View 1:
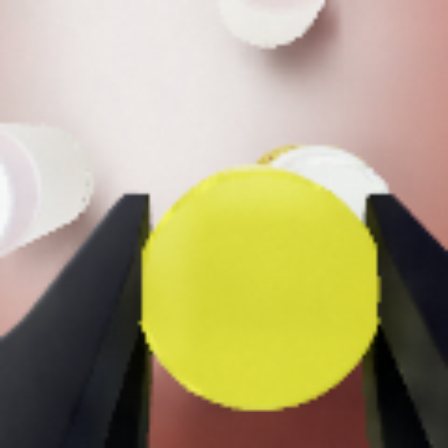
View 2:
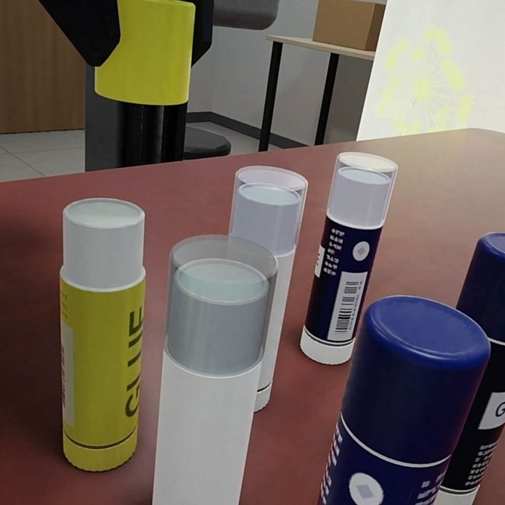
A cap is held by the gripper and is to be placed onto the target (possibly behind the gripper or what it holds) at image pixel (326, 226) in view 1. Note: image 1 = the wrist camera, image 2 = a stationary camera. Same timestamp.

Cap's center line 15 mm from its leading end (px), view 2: x=144, y=37
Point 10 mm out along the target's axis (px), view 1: x=332, y=232
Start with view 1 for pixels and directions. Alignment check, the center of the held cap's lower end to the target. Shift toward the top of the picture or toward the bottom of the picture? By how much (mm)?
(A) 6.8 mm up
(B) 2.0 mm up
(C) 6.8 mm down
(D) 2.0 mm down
B
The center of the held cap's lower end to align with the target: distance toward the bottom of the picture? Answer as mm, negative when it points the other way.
-2.0
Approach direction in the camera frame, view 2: [-0.13, 0.90, 0.42]
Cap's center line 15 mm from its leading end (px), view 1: x=258, y=280
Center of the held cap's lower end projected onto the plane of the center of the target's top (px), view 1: x=251, y=239
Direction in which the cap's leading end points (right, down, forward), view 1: [0.01, 0.17, 0.99]
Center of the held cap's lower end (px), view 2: x=142, y=95
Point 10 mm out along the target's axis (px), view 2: x=105, y=177
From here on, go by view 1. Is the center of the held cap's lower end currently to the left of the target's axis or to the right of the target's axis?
Left
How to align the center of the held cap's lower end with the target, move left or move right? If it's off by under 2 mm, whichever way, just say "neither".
Right
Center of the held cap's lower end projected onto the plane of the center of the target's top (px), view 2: x=137, y=203
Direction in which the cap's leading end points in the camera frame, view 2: [-0.13, 0.90, 0.42]
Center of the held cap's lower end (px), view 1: x=255, y=264
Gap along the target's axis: 32.0 mm
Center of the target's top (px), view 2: x=104, y=211
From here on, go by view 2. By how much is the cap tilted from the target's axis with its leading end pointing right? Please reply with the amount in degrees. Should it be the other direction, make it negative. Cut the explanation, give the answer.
0
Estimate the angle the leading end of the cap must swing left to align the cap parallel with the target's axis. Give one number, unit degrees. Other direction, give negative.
0
